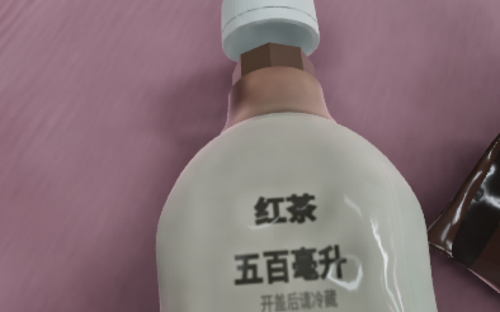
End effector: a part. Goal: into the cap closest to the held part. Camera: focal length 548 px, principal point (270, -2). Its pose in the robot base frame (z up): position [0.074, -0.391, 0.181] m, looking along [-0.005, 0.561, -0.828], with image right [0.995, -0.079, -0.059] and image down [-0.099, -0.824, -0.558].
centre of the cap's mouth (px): (271, 44)
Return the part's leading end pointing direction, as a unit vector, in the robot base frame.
[-0.01, 0.97, -0.25]
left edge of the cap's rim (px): (228, 48)
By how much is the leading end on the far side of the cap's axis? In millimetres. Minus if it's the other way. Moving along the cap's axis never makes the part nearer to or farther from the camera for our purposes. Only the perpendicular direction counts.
4
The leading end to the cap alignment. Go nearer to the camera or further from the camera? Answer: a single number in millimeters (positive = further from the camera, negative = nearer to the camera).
-4
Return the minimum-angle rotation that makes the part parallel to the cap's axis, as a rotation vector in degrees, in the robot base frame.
[14, 0, 0]
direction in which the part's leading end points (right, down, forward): [-0.07, -0.66, 0.75]
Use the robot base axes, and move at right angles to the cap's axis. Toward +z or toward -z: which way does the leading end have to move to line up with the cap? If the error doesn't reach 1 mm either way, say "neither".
+z
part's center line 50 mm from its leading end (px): (287, 223)
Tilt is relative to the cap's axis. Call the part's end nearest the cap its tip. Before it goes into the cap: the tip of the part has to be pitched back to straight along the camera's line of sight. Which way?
Toward the lens
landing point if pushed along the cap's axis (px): (271, 50)
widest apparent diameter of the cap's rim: 85 px
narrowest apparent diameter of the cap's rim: 43 px
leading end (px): (273, 70)
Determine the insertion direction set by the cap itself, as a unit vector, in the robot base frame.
[0.00, 1.00, -0.01]
